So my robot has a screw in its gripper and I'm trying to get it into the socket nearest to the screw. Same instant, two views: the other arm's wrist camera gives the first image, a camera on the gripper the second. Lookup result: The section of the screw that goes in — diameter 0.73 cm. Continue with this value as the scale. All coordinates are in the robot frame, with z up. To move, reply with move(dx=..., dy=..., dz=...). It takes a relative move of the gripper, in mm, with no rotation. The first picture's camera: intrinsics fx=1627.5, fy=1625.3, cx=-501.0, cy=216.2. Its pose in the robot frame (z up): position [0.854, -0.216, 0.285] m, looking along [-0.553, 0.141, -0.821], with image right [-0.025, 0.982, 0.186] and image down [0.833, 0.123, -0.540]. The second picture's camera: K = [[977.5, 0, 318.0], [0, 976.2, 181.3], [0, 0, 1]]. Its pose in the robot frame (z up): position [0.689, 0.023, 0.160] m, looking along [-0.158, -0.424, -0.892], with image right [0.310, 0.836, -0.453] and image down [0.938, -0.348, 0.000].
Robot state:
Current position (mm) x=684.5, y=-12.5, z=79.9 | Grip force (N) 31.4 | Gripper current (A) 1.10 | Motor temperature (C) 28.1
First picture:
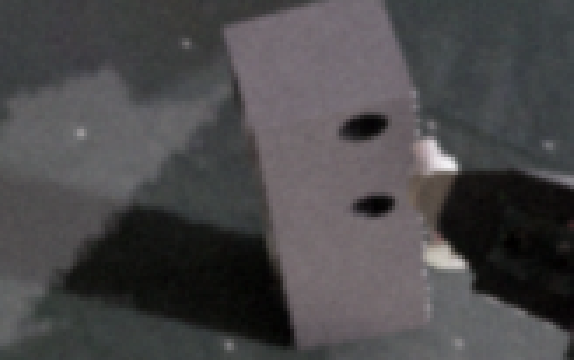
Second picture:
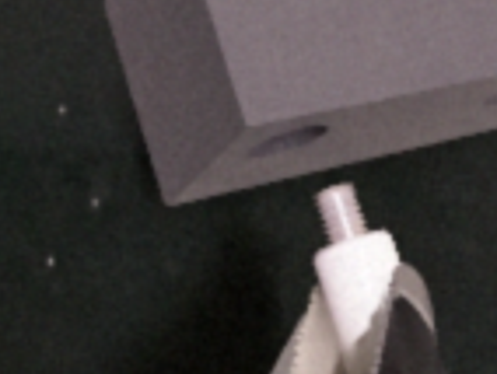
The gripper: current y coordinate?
-12.5

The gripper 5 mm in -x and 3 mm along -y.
move(dx=-5.0, dy=-3.0, dz=0.0)

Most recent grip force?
31.4 N
